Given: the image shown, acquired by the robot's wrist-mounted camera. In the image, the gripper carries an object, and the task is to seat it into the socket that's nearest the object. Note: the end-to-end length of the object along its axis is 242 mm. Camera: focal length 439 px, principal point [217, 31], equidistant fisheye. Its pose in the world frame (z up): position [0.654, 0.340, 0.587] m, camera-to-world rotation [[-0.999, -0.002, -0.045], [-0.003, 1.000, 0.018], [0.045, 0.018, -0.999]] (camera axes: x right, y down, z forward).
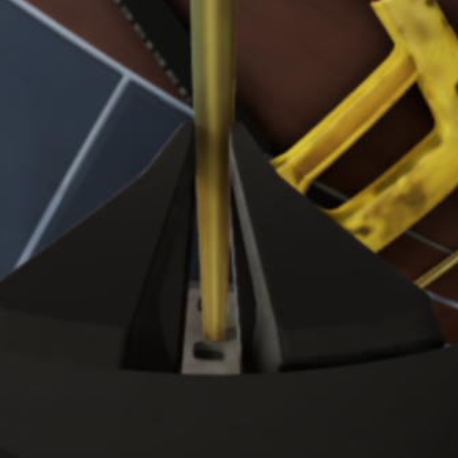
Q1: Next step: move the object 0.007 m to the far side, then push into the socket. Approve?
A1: Not yet. That move goes the wrong way. Tilt the object's back end 6° right and 3° to the far side, pivoting on its leading end. Shift the object 0.007 m to the near side. Then push it straight in.

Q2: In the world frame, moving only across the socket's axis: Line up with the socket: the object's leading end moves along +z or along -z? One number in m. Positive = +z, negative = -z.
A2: 0.007

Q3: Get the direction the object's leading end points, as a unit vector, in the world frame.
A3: [-0.02, 0.90, -0.43]

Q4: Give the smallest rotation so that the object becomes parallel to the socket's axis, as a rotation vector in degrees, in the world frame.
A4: [2, -3, -6]

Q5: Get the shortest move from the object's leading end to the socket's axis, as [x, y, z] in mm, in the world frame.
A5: [2.0, 2.6, 6.5]

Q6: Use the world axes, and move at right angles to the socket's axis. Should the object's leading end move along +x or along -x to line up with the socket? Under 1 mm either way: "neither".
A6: +x

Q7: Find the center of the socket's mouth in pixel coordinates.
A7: [209, 350]

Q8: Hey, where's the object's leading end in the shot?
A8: [214, 336]

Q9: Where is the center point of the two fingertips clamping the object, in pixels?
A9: [212, 138]

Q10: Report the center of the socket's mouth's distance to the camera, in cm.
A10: 21.8 cm

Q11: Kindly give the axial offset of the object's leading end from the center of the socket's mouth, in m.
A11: 0.002 m

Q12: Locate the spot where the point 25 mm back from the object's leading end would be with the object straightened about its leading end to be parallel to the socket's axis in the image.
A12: [220, 311]

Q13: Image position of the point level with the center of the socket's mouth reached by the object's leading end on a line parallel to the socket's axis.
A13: [213, 338]
